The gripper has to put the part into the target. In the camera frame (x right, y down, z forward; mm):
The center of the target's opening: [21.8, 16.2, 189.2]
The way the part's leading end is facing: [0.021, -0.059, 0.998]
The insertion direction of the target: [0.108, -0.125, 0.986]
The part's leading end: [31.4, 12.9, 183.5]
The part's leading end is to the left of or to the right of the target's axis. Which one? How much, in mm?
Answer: 10 mm right
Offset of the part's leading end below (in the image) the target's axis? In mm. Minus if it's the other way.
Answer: -4
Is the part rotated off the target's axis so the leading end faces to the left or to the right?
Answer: Left
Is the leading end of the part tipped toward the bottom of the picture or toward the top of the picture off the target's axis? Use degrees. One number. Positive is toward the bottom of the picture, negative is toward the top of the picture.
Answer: 3.8
